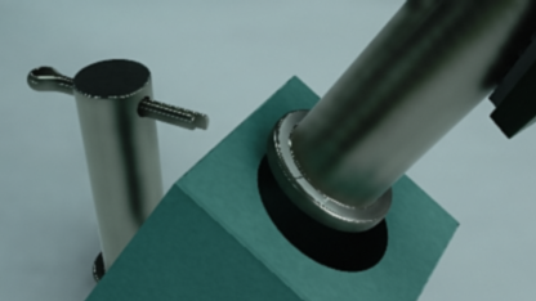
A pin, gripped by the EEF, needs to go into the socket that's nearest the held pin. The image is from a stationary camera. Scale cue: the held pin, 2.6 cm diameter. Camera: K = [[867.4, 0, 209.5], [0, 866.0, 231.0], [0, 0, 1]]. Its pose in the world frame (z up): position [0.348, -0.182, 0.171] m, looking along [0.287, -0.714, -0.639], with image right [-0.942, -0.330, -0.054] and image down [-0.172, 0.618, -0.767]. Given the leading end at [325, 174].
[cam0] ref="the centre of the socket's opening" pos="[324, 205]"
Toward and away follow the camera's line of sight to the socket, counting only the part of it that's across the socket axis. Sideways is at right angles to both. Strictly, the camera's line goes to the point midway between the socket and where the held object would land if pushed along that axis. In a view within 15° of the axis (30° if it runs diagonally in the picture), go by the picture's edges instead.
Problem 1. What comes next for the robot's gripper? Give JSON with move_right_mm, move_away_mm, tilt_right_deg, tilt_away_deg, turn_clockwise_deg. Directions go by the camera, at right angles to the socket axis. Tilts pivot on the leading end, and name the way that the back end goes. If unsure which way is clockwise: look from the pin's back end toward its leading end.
{"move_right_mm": 3.8, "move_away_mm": -4.3, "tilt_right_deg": 0, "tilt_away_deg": -1, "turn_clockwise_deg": 0}

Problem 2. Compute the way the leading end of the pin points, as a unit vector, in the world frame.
[0.56, 0.01, -0.83]

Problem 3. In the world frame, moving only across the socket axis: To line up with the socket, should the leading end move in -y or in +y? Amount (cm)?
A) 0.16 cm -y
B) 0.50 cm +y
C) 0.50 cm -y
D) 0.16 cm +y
B

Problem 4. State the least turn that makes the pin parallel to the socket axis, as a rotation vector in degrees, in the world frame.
[0, 0, 0]
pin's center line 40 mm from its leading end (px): [475, 18]
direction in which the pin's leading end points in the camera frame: [-0.48, 0.55, 0.68]
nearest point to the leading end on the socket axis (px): [330, 199]
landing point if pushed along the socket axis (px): [319, 180]
